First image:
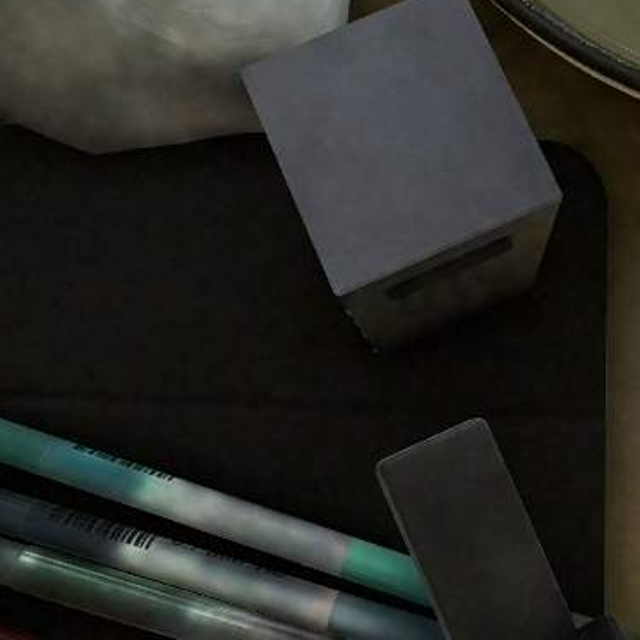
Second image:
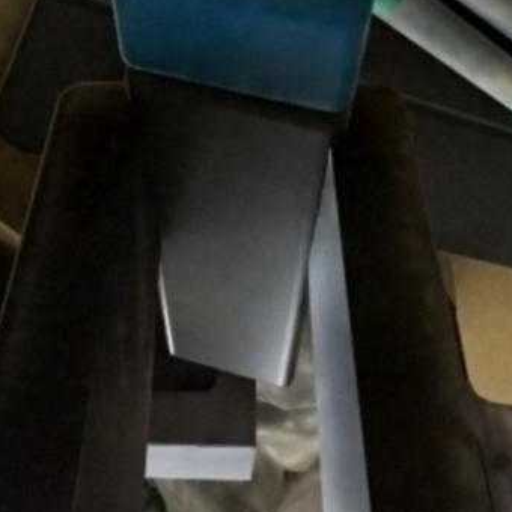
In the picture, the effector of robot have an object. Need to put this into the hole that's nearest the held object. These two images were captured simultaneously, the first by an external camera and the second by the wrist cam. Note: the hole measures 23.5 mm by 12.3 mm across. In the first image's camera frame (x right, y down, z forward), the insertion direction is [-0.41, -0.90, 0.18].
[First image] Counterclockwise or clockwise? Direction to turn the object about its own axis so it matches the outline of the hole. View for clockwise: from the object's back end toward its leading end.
Counterclockwise
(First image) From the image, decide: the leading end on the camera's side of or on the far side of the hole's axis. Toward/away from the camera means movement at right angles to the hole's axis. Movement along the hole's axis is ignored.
Camera's side
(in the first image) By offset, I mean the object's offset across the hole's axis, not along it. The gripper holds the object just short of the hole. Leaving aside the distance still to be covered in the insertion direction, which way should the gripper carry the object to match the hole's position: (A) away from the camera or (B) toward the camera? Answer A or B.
A
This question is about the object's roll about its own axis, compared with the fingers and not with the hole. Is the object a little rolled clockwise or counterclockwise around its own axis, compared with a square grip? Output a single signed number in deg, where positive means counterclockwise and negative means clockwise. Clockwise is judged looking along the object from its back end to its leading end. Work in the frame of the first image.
-14
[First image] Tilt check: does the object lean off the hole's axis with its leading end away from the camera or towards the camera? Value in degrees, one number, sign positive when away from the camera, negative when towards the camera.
-5
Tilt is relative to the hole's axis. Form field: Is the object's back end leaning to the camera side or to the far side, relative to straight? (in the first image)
The back end leans 5° to the far side.
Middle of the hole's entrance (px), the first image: (451, 268)
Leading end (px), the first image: (427, 439)
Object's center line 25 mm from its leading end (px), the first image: (493, 592)
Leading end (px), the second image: (233, 350)
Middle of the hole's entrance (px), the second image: (150, 353)
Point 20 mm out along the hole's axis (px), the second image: (138, 316)
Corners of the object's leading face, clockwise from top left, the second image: (181, 310), (301, 344), (290, 393), (165, 356)
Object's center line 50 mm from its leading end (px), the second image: (238, 144)
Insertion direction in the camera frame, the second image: [0.02, 0.58, 0.81]
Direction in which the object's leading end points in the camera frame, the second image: [0.01, 0.65, 0.76]
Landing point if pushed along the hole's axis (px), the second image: (233, 390)
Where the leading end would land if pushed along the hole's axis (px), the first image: (366, 297)
